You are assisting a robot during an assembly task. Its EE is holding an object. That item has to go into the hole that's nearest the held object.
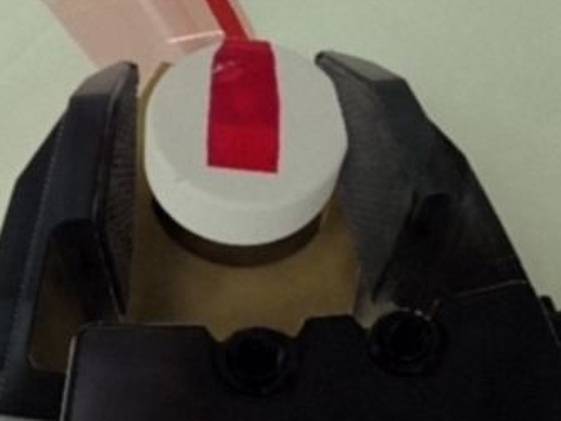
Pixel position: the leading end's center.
(243, 153)

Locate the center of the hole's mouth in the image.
(241, 184)

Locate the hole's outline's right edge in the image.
(331, 197)

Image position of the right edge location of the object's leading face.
(338, 166)

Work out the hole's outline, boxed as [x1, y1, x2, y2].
[149, 117, 330, 267]

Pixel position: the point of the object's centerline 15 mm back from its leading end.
(249, 111)

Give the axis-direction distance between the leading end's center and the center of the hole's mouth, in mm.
12.4 mm

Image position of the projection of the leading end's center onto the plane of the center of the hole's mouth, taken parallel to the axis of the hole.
(237, 186)

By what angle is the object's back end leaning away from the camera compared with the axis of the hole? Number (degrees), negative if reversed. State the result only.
-8

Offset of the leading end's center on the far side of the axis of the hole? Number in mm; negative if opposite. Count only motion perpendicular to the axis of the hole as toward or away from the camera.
-0.7
